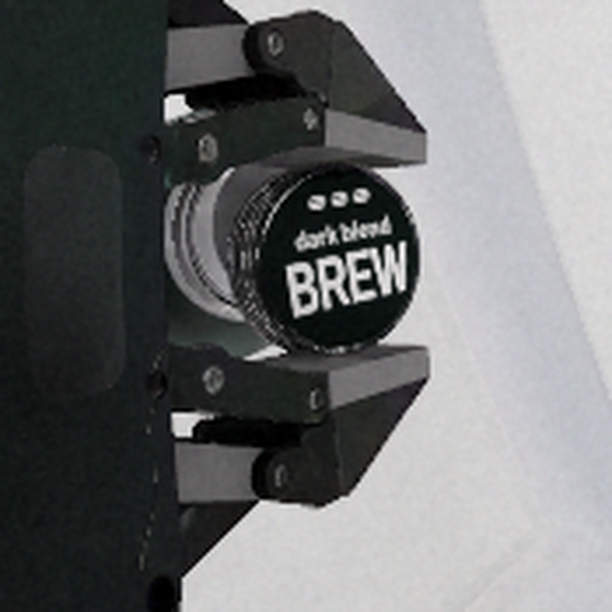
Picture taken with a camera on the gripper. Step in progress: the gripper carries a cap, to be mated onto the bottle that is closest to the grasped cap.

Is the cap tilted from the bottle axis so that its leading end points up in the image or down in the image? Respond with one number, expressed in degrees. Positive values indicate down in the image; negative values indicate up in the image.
0
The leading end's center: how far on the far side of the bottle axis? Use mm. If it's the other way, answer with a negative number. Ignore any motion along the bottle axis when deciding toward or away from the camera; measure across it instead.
1.2
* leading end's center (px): (308, 259)
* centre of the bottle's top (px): (283, 224)
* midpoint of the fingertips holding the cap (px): (373, 257)
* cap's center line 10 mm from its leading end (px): (327, 258)
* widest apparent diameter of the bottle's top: 155 px
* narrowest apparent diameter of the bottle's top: 135 px
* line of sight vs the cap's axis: 23 deg
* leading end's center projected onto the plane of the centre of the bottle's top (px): (291, 261)
